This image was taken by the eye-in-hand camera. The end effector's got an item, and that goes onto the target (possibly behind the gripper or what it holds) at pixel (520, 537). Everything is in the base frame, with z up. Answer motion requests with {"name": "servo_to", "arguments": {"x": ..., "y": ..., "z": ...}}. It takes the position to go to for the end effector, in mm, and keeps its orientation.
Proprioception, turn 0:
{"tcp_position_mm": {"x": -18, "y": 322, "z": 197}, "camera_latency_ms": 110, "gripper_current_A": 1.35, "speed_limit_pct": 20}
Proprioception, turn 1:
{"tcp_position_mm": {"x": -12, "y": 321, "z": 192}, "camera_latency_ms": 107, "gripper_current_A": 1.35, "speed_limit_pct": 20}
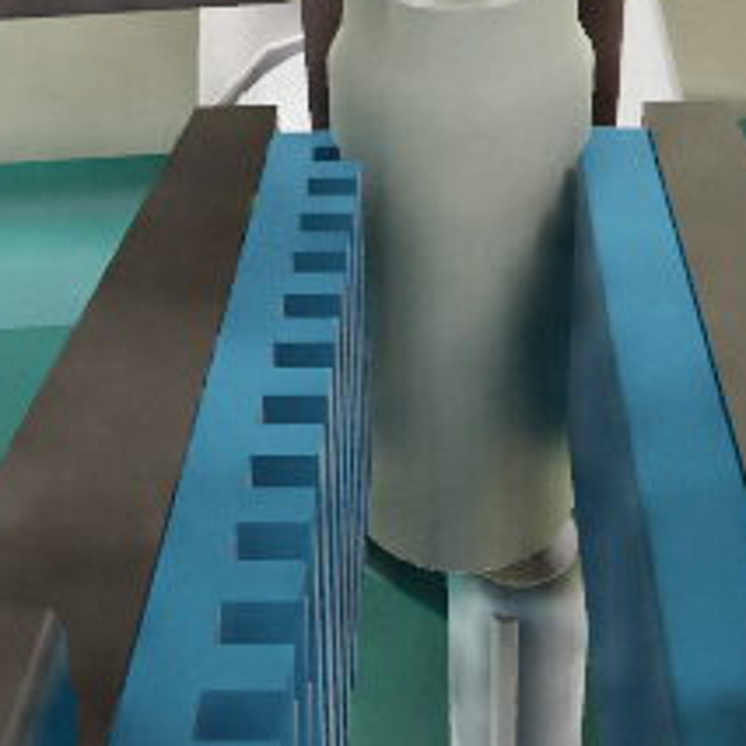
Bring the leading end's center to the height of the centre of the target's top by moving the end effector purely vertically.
{"name": "servo_to", "arguments": {"x": -12, "y": 321, "z": 189}}
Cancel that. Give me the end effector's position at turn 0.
{"x": -18, "y": 322, "z": 197}
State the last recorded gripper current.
1.35 A
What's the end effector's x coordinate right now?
-12 mm
